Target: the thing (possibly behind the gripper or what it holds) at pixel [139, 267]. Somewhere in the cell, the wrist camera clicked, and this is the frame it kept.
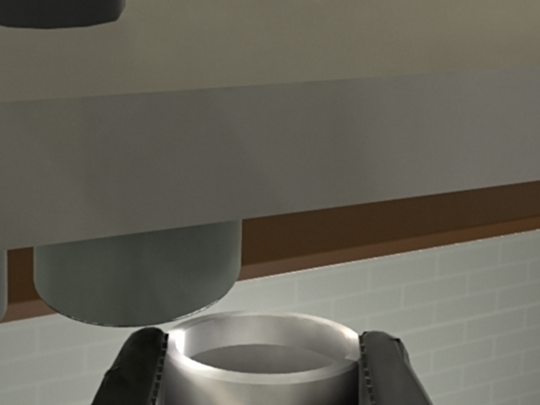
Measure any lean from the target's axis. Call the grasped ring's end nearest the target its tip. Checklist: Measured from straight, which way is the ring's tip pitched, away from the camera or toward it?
The tip is pitched 16° away from the camera.

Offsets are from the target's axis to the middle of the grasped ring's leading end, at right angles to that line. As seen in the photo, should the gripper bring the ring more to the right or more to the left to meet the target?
It should bring it more to the left.

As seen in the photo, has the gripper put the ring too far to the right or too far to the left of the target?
It has put it too far to the right.

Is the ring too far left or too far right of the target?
right

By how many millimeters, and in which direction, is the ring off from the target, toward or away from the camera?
3.6 mm toward the camera

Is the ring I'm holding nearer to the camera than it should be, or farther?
It's nearer than it should be.

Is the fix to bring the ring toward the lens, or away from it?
Away from the lens, 3.6 mm.
